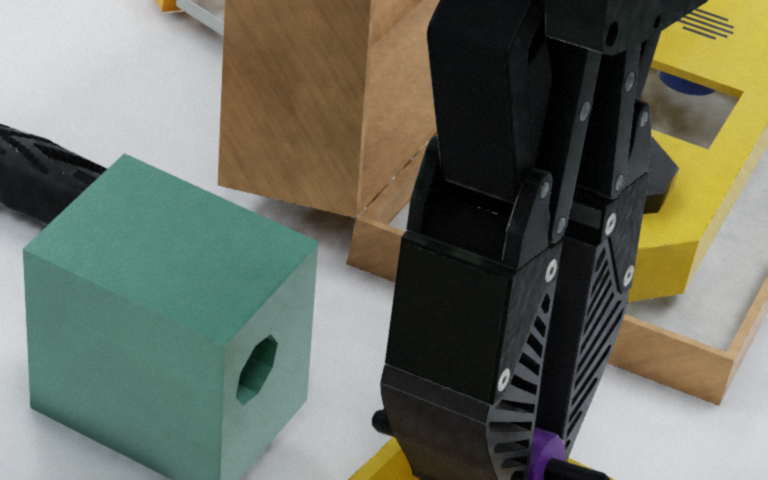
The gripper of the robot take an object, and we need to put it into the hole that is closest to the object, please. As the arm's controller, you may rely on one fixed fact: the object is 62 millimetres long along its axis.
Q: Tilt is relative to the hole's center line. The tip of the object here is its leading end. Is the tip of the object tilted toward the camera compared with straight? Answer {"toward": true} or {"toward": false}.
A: {"toward": false}
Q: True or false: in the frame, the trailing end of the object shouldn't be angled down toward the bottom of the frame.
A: False
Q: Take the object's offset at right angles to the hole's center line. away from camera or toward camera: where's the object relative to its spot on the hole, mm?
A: away from camera, 1.7 mm
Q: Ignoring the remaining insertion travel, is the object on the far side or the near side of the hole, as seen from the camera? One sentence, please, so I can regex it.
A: It is on the far side.
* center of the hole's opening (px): x=256, y=369
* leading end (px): x=375, y=418
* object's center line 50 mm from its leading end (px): x=561, y=473
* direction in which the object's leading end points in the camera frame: [-0.86, -0.22, 0.47]
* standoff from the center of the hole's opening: 32.1 mm
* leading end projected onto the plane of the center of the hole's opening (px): x=262, y=364
